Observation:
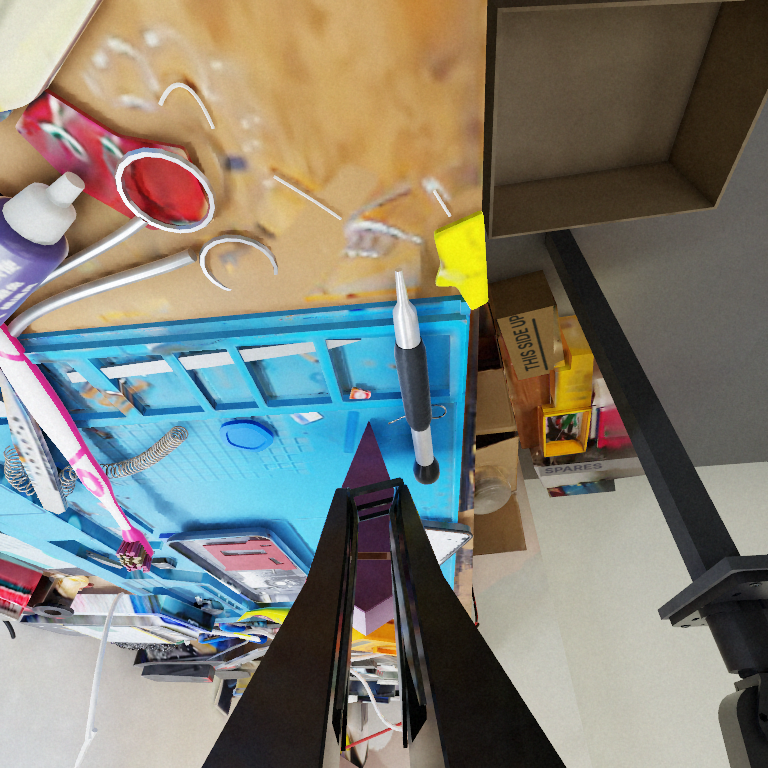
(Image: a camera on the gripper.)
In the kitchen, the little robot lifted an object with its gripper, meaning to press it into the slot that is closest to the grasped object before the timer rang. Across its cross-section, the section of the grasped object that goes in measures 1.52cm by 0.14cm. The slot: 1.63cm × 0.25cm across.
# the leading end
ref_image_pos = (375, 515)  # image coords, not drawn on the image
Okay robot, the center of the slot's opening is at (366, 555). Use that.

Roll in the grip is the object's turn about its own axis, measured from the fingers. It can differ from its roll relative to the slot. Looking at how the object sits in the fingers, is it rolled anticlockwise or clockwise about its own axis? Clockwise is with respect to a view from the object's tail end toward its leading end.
anticlockwise
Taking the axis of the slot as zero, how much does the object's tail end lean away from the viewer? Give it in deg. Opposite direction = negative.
-9
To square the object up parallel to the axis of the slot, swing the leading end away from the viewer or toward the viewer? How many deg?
9° toward
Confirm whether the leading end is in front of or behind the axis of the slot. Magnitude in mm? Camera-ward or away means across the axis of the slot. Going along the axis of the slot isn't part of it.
2.5 mm behind
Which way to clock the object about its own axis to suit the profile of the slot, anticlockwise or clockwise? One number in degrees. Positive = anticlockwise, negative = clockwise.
-15
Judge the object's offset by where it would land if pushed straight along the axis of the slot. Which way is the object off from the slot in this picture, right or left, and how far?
Right, 3.6 mm
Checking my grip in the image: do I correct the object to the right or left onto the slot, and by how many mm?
Left, 3.6 mm
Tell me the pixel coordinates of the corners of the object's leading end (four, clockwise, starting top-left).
(354, 519), (395, 508), (396, 512), (355, 523)
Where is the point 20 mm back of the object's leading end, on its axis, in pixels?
(376, 498)
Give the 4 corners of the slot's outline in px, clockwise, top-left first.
(345, 552), (386, 552), (387, 559), (344, 559)
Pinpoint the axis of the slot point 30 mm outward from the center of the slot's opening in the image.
(365, 525)
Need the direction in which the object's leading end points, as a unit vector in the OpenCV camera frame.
[-0.02, 0.51, 0.86]
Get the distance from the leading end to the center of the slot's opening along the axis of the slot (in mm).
32.0
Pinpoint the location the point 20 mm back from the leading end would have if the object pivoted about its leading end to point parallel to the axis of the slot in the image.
(376, 488)
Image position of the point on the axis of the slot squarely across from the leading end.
(365, 523)
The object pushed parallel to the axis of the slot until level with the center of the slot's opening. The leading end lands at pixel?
(375, 549)
